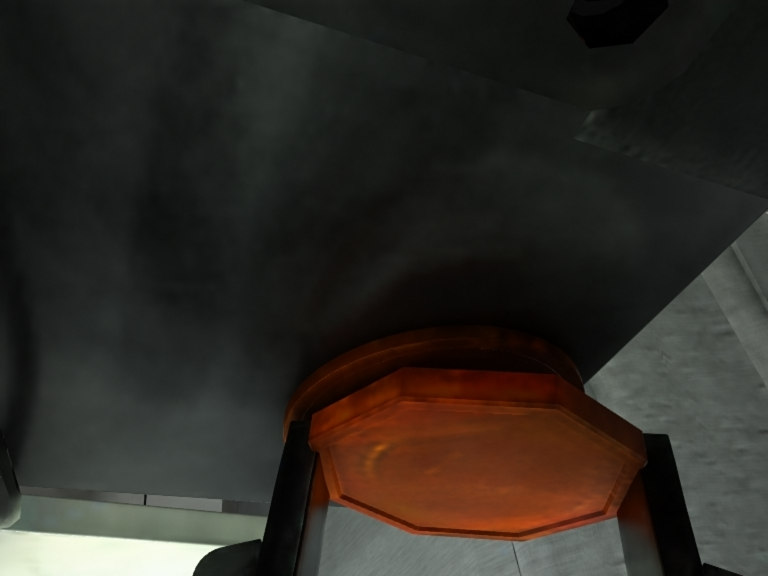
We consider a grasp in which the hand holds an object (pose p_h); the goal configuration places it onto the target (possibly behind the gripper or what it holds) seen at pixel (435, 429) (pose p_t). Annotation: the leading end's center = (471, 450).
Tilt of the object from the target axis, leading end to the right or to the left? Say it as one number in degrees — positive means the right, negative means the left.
10.5

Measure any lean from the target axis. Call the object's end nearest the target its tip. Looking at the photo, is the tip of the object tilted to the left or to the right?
To the right.
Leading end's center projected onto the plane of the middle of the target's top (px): (464, 414)
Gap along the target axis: 8.8 mm
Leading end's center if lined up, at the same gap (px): (441, 465)
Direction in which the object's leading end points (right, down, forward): [0.08, -0.77, 0.63]
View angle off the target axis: 61.3°

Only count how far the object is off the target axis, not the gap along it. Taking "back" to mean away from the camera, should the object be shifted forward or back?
back
